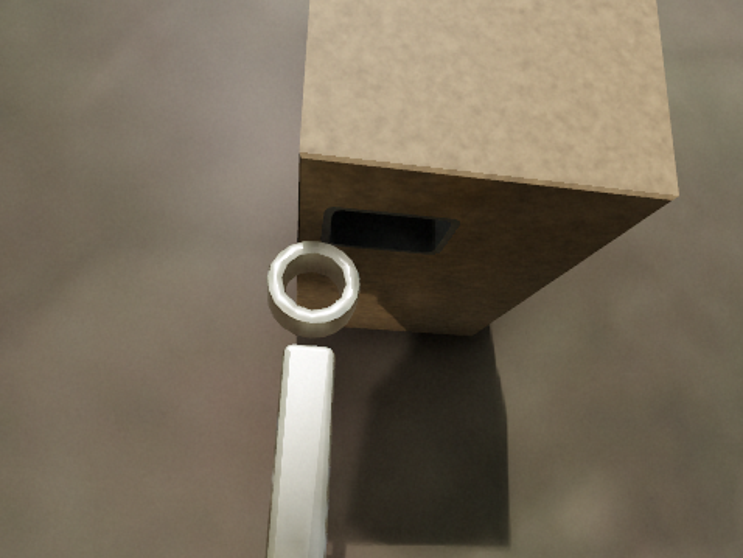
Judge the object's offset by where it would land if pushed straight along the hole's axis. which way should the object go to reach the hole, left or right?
right
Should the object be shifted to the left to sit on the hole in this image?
No
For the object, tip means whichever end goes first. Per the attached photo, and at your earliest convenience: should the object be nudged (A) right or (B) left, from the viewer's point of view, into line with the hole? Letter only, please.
A
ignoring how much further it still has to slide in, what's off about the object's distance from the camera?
it's too close
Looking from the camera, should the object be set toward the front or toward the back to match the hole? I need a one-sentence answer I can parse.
It should be set toward the back.
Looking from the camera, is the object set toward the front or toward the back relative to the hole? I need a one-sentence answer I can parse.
It is set toward the front.
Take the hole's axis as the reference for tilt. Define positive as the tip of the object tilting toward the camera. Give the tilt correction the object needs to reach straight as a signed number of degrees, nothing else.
6
